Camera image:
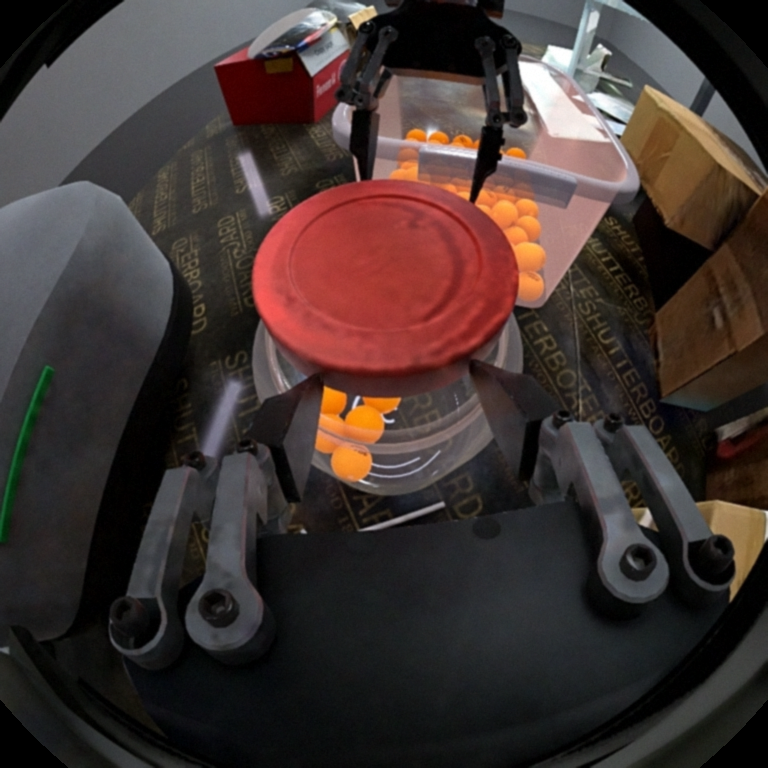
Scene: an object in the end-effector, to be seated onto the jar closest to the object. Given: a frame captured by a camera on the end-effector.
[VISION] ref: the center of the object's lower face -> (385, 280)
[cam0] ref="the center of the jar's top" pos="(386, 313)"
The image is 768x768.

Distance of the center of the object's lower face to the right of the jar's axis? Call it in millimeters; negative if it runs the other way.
0
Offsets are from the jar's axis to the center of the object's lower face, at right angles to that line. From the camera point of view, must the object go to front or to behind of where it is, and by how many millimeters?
To front, 8 mm
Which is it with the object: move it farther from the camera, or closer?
Move it closer to the camera, 8 mm.
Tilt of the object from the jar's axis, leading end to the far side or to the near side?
Near side
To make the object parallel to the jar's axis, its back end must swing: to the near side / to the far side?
Near side
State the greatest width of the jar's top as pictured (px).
244 px
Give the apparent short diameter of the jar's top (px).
210 px
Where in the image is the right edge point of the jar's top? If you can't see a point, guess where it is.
(507, 311)
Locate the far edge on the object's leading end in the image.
(382, 206)
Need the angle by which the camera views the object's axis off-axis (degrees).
40.7 degrees
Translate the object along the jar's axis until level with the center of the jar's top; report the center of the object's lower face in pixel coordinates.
(386, 300)
